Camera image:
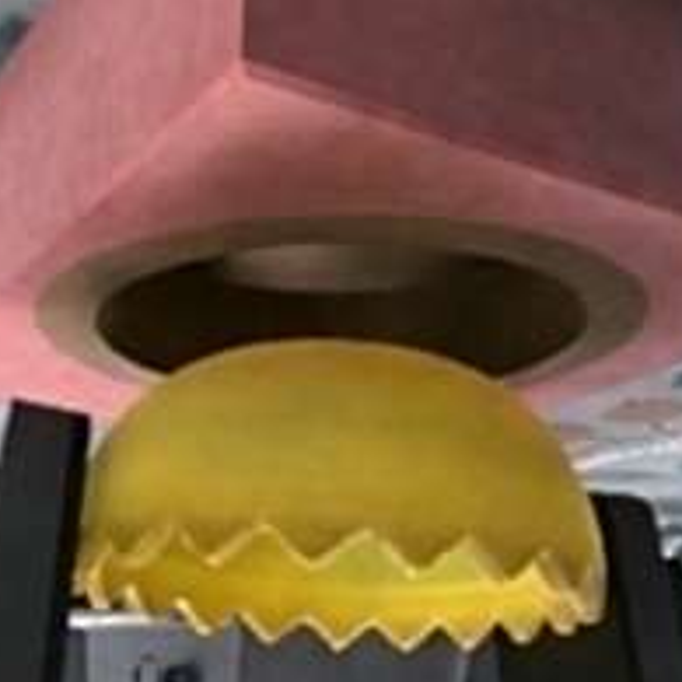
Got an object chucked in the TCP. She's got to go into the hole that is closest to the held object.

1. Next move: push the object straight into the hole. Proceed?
Not yet. Tilt the object's tail end 4° right and 4° farther from the camera, pivoting on its leading end. Then push it straight in.
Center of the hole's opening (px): (342, 337)
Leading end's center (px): (343, 385)
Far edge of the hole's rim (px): (342, 399)
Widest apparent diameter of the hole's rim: 492 px
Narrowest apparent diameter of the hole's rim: 155 px
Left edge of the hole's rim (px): (99, 336)
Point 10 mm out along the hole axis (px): (342, 440)
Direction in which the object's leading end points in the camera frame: [0.08, -0.83, 0.55]
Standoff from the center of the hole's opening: 4.8 mm
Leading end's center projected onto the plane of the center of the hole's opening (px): (342, 336)
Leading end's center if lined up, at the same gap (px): (342, 386)
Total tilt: 6°
